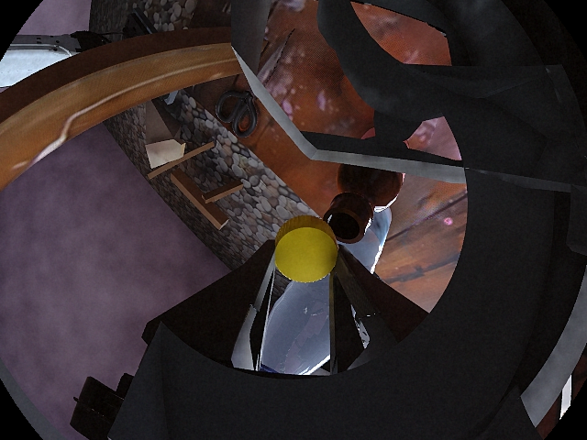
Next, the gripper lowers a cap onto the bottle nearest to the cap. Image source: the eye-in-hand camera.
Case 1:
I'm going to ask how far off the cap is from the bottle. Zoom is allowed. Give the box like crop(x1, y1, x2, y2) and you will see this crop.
crop(260, 160, 390, 290)
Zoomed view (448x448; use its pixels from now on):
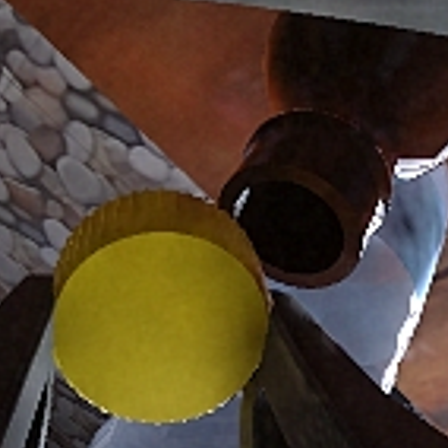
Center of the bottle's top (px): (288, 229)
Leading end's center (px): (157, 288)
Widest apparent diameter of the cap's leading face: 208 px
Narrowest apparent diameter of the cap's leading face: 188 px
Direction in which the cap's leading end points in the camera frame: [0.02, -0.34, 0.94]
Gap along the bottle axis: 2.10 cm
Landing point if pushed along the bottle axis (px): (215, 206)
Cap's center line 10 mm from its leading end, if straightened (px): (124, 334)
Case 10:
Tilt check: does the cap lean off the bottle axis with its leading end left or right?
Left
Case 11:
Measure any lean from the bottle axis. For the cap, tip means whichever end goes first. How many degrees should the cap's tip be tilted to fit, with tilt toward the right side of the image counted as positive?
18°
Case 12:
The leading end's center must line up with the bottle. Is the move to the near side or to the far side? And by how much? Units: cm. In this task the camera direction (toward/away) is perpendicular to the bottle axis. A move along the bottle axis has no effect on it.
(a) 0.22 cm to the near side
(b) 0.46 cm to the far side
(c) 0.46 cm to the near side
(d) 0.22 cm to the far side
c
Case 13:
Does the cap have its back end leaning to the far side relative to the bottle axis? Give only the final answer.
No
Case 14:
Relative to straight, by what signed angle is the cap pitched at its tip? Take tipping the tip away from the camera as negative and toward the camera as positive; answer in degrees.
-31°
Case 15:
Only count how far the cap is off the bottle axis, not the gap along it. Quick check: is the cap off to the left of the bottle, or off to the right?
It's off to the left.
